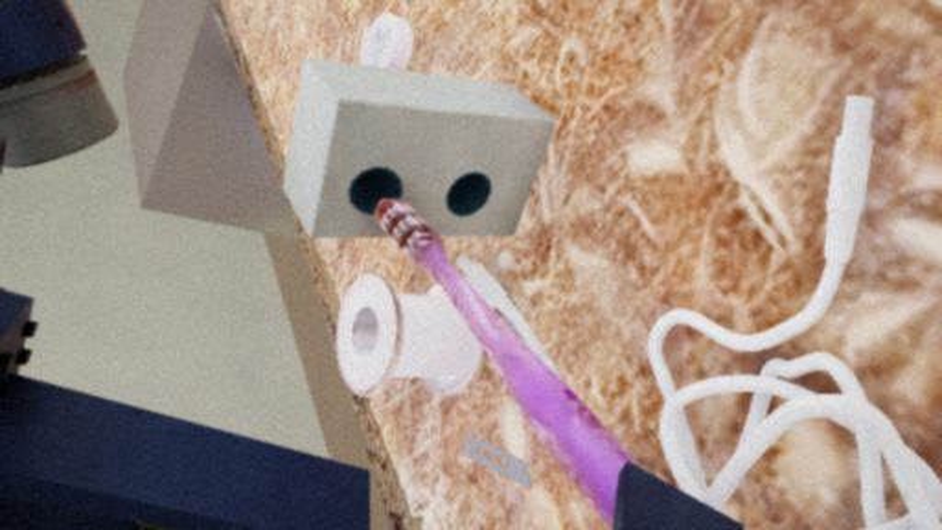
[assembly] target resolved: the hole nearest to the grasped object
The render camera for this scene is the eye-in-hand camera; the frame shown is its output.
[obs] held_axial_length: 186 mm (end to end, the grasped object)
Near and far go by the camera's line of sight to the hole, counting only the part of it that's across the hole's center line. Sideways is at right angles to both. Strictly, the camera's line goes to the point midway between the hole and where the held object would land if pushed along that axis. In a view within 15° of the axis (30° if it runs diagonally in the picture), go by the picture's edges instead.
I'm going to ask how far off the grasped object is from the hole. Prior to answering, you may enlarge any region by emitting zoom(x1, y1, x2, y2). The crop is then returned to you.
zoom(300, 60, 490, 250)
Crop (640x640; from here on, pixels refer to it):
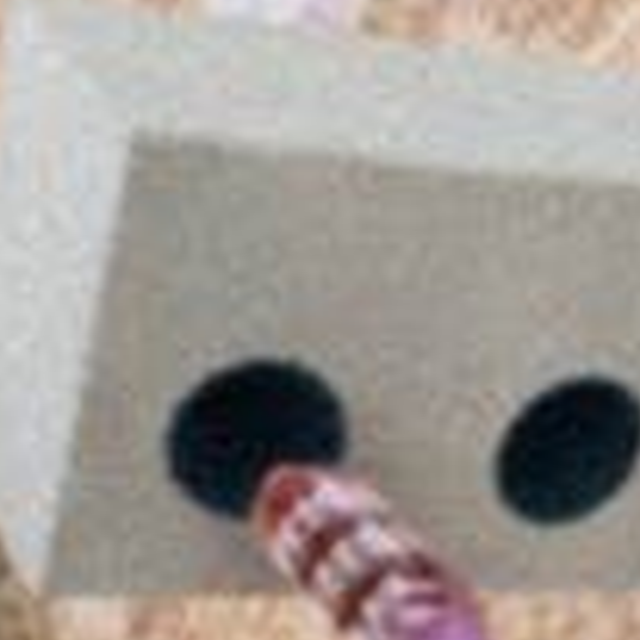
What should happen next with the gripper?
Tilt the grasped object's tail end 2 degrees left and 2 degrees to the near side, pivoting on its leading end. Move the grasped object 4.8 mm to the near side. Then slide it straight in.
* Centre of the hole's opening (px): [257, 443]
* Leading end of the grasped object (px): [294, 488]
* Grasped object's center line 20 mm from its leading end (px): [381, 592]
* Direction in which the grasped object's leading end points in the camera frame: [-0.51, -0.57, 0.65]
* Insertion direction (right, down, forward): [-0.46, -0.57, 0.68]
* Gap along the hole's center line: 3.5 mm
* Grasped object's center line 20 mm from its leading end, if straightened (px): [370, 592]
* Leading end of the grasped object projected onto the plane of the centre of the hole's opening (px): [282, 471]
